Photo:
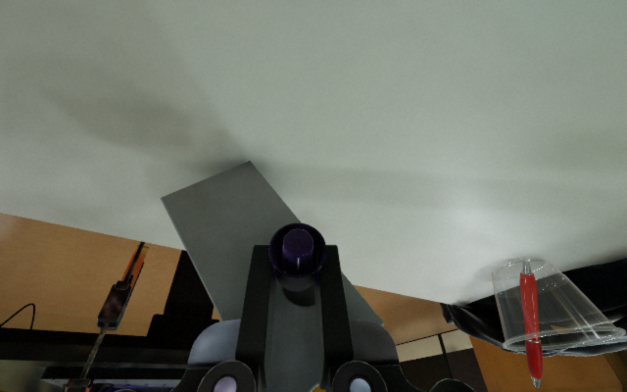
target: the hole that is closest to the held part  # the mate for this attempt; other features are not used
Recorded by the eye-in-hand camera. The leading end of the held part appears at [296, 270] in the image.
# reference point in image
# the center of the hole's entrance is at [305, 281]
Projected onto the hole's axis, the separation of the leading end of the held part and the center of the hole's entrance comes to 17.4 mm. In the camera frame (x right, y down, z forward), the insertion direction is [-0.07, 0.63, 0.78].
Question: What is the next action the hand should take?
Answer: Tilt the held part's back end 6.7 deg away from the viewer, pivoting on its leading end. Move the held part 4.0 mm to the right and 2.8 mm away from the viewer. Then slide it straight in.

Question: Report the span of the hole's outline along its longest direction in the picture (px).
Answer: 49 px

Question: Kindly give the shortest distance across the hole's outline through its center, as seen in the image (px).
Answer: 48 px

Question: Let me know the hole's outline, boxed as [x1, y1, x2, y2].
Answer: [280, 258, 329, 306]

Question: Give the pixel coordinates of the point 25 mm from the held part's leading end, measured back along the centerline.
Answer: [298, 247]

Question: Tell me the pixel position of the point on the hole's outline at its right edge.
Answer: [329, 283]

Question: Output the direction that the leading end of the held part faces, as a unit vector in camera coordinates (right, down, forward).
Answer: [-0.07, 0.53, 0.84]

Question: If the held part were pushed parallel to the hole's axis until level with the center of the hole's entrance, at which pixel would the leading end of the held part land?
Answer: [295, 286]
